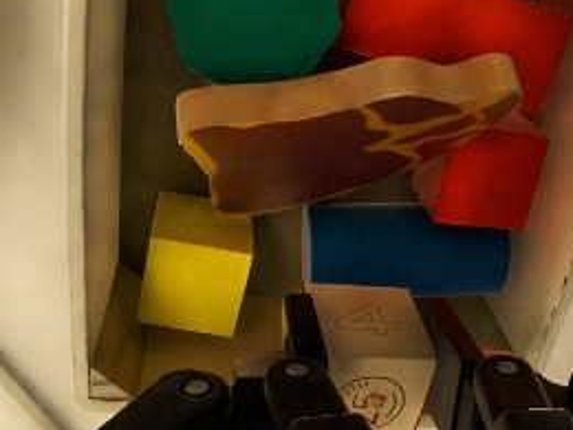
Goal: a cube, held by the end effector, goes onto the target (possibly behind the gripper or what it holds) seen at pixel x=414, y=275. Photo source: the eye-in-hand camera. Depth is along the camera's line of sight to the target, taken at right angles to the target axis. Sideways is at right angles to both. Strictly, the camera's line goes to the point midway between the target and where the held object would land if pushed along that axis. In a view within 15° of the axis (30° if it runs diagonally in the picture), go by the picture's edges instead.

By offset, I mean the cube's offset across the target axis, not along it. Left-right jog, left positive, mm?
-22.8 mm
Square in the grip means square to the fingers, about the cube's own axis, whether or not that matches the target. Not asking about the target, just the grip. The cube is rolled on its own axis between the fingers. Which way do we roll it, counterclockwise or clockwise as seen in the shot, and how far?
Counterclockwise, 5°
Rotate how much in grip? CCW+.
+5°
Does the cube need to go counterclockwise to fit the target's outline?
Yes
